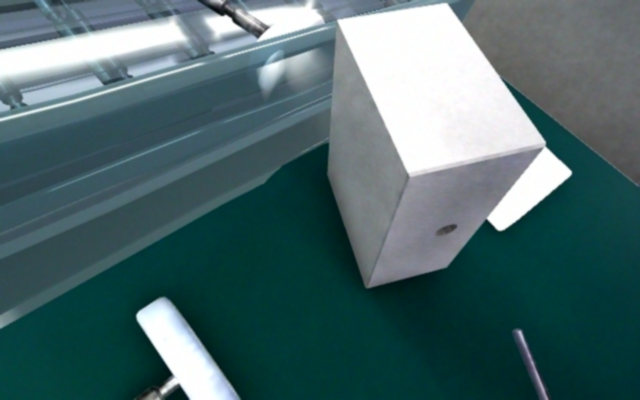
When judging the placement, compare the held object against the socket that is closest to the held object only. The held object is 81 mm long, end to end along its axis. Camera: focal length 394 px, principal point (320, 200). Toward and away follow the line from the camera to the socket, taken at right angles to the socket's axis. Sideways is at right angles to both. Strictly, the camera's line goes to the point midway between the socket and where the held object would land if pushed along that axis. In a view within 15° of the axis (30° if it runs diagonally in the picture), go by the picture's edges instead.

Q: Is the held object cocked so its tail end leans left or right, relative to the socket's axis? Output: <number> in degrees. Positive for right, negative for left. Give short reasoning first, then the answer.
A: Leading end at (516, 329)
10 mm back along its center line: (535, 374)
If it were straight, that would be at (539, 374)
The difference has a component of 3.5 px left
At about 4.8 px/mm, that's 3.5 / 4.8 = 0.7 mm
Its tail end leans asin(0.7 / 10) = 4° that way, so its leading end points right
Final answer: -4
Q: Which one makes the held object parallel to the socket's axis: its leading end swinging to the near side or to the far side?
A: Far side
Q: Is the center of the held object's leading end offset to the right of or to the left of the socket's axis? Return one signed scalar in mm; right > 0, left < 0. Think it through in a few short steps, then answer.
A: Leading end at (516, 329), socket at (446, 230)
Gap along the axis ≈ 28.6 mm
Pushed straight in, it lands at (461, 222)
Its miss has a component of 17.7 px right
Scale that way ≈ 3.87 px/mm
Offset = 17.7 / 3.87 = 4.6 mm
Final answer: +4.6
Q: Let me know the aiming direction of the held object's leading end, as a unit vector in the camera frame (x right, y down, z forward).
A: [-0.27, -0.91, 0.30]
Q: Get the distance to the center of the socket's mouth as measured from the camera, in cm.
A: 11.2 cm
